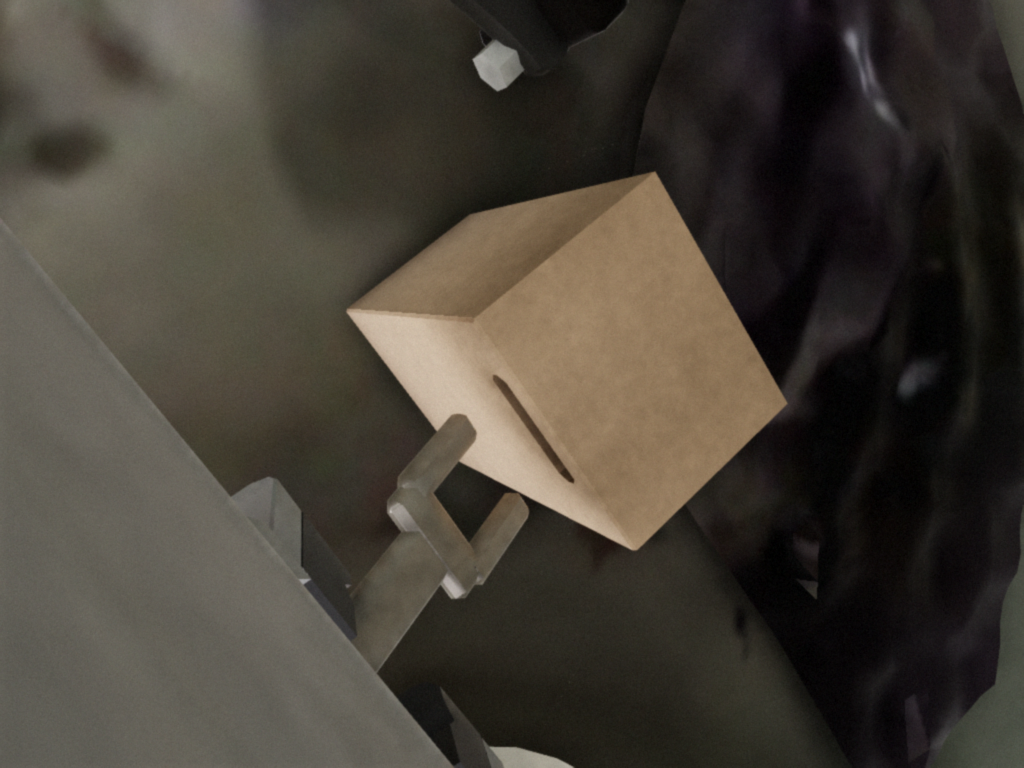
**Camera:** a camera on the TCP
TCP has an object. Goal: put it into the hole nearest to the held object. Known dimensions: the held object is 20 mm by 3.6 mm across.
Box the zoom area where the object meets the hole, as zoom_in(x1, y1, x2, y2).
zoom_in(270, 270, 740, 740)
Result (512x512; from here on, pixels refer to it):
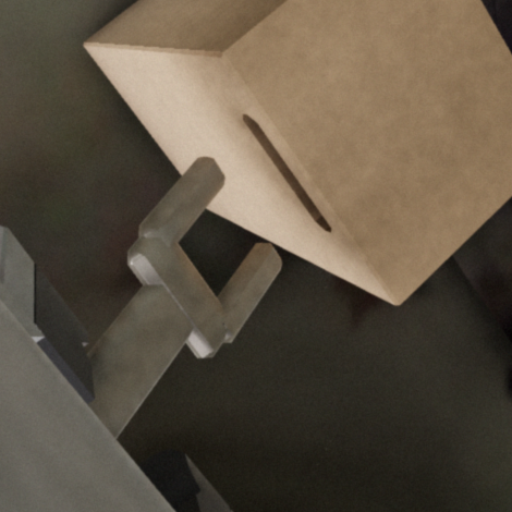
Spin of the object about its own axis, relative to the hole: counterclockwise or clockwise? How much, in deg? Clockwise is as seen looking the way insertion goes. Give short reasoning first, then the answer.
Across its leading end, its midline runs from [205, 151] to [281, 264]
Matched to the hole, that would run from [204, 151] to [282, 264]
So it's rolled about 2° clockwise
Answer: 2 degrees clockwise
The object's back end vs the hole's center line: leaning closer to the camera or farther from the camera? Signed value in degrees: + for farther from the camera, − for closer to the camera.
-26
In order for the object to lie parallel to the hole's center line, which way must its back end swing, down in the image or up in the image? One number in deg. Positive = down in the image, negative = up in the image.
-9
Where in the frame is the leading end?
[244, 209]
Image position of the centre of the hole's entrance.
[287, 174]
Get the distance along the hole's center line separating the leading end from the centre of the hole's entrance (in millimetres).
7.7
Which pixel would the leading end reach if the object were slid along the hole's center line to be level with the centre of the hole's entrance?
[285, 173]
